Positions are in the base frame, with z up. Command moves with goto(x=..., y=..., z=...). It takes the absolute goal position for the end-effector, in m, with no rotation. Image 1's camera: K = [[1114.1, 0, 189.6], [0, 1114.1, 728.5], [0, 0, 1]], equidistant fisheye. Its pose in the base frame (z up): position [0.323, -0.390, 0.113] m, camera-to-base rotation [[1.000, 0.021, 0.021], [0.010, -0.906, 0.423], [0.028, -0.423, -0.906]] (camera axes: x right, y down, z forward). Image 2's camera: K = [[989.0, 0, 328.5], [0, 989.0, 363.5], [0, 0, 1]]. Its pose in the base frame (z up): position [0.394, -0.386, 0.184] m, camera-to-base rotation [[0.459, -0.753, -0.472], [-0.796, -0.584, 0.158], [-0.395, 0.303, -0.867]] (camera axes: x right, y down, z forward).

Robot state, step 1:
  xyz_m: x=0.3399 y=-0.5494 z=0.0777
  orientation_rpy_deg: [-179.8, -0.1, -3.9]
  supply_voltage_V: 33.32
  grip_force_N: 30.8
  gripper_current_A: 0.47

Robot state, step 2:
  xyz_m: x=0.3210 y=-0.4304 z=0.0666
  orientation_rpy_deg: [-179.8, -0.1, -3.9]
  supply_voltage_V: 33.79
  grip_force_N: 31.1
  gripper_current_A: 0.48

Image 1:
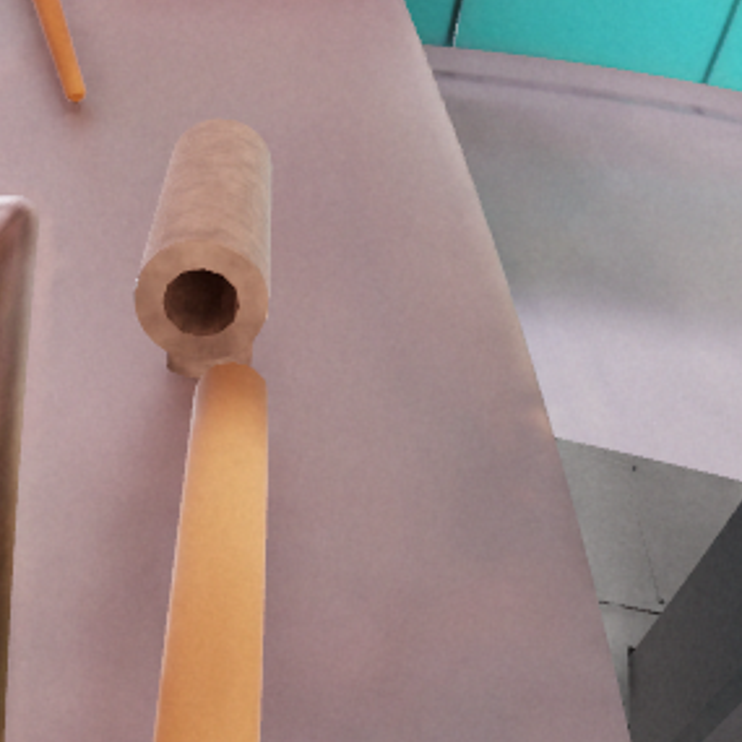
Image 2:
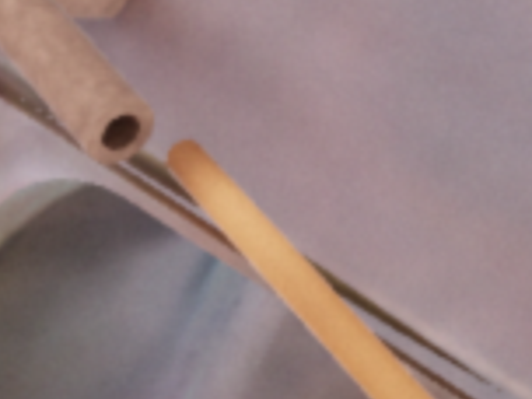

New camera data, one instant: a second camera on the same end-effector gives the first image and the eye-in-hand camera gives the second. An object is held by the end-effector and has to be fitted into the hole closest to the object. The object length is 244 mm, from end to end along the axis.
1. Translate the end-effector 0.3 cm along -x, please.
goto(x=0.3180, y=-0.4304, z=0.0666)
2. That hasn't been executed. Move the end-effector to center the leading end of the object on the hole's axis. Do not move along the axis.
goto(x=0.3172, y=-0.4289, z=0.0705)
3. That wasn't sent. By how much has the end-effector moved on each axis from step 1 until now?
x=-0.0189 y=0.1190 z=-0.0111
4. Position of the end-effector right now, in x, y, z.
x=0.3210 y=-0.4304 z=0.0666
